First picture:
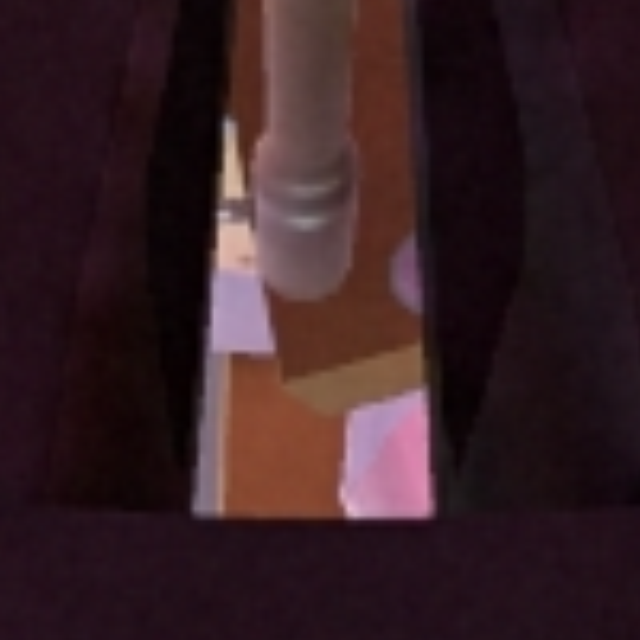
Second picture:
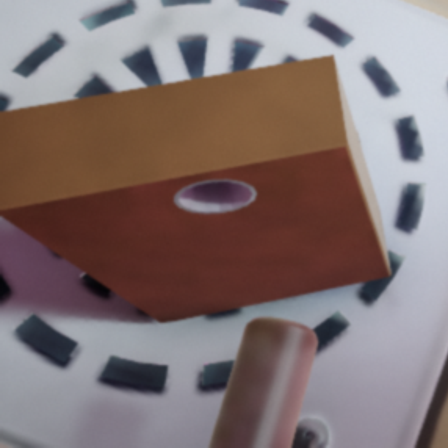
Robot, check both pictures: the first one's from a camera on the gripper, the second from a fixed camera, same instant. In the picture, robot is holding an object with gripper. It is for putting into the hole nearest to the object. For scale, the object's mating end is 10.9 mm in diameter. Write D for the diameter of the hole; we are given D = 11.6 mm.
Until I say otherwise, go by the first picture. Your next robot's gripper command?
Tilt the object's rear end 21 degrees left, pivoting on its leading end. Shift the object 9 mm right and 6 mm toward the top of the picture. Then push it straight in.
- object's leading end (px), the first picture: (303, 261)
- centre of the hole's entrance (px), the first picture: (439, 269)
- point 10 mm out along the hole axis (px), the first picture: (415, 246)
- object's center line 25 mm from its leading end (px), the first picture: (305, 189)
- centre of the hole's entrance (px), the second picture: (216, 197)
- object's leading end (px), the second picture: (283, 328)
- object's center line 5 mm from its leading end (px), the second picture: (274, 360)
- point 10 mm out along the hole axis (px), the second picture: (220, 251)
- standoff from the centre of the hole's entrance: 26 mm
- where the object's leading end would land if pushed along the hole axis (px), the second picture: (267, 175)
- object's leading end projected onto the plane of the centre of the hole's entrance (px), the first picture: (375, 321)
